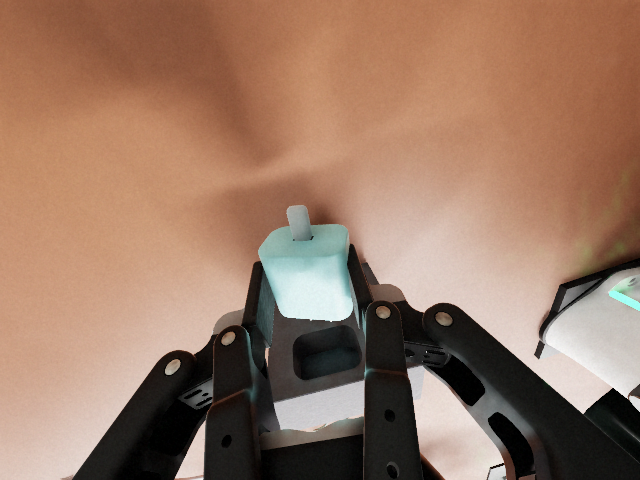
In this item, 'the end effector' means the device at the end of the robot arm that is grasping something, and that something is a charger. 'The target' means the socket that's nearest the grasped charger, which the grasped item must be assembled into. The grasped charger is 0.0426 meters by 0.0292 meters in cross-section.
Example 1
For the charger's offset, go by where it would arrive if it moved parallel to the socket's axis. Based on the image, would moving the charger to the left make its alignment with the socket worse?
No

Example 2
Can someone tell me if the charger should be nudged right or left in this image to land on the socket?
It should be nudged left.

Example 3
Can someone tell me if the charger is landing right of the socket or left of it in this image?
It's landing right of it.

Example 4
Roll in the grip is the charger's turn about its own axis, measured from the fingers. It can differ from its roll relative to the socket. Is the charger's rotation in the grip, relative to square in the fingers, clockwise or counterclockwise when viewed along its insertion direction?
Clockwise

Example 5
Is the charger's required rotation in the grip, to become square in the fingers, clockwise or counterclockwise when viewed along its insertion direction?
Counterclockwise

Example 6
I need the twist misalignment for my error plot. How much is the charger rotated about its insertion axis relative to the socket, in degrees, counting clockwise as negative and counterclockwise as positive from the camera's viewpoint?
-20.6°
